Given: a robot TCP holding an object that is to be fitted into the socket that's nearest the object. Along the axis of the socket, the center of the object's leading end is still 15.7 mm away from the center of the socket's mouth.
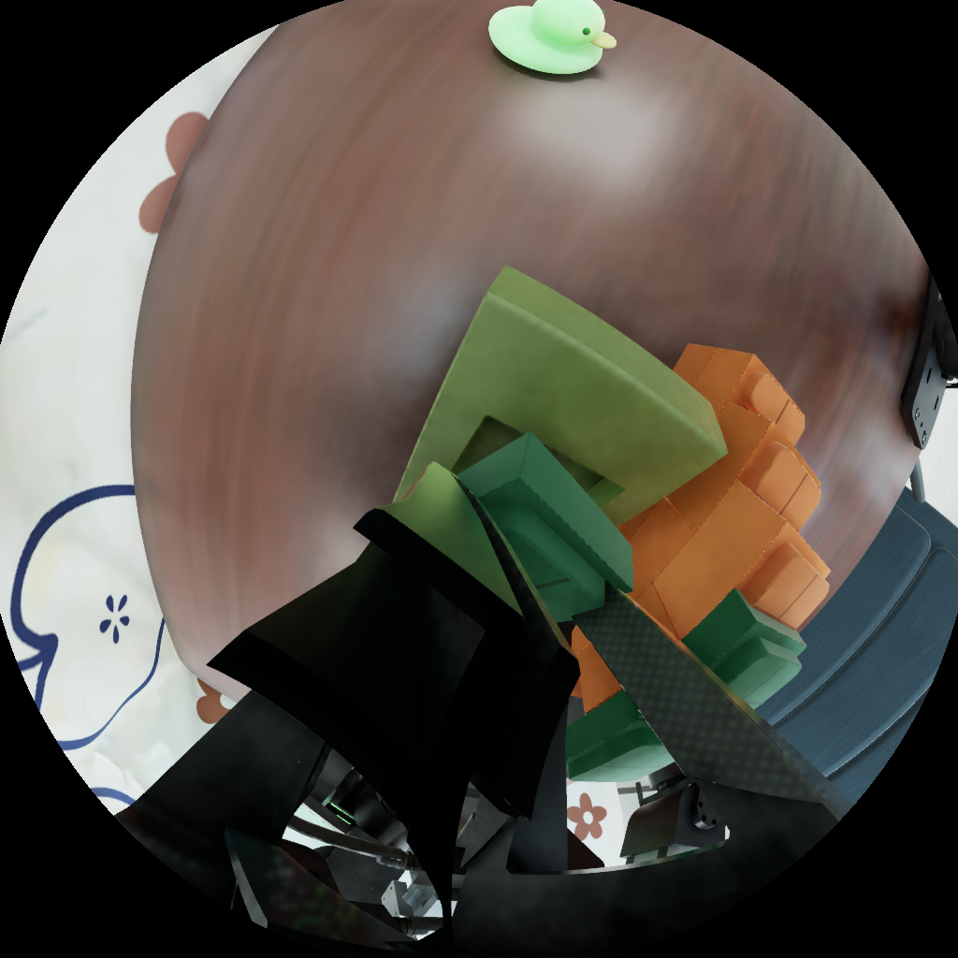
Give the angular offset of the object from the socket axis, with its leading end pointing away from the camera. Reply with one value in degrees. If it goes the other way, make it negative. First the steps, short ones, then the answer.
Leading end at [518, 527]
10 mm back along its center line: [507, 573]
If it were straight, that would be at [507, 576]
The difference has a component of 2.4 px closer to the camera
At about 2.28 px/mm, that's 2.4 / 2.28 = 1.1 mm
Its tail end leans asin(1.1 / 10) = 6° that way, so its leading end points farther from the camera
=> 6
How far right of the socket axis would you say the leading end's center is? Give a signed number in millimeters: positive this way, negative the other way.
0.7
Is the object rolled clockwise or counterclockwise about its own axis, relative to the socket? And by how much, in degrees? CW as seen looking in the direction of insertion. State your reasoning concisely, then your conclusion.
Across its leading end, its midline runs from [457, 474] to [565, 568]
Matched to the socket, that would run from [441, 488] to [584, 559]
So it's rolled about 20° clockwise
=> clockwise, 20°
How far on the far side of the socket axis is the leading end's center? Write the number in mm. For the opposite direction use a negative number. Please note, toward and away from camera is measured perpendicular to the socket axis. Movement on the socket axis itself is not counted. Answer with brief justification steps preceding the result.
Leading end at [518, 527], socket at [521, 494]
Gap along the axis ≈ 15.7 mm
Pushed straight in, it lands at [530, 464]
Its miss has a component of 30.6 px closer to the camera
Scale that way ≈ 2.81 px/mm
Offset = 30.6 / 2.81 = 10.9 mm
=> -10.9
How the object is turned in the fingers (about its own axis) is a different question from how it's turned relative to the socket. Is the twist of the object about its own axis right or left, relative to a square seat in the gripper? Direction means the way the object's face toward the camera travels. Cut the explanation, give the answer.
right
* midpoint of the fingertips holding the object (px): [497, 550]
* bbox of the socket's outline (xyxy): [434, 414, 626, 545]
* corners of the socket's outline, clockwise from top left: [486, 414], [626, 489], [543, 545], [434, 497]
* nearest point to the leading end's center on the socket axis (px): [508, 552]
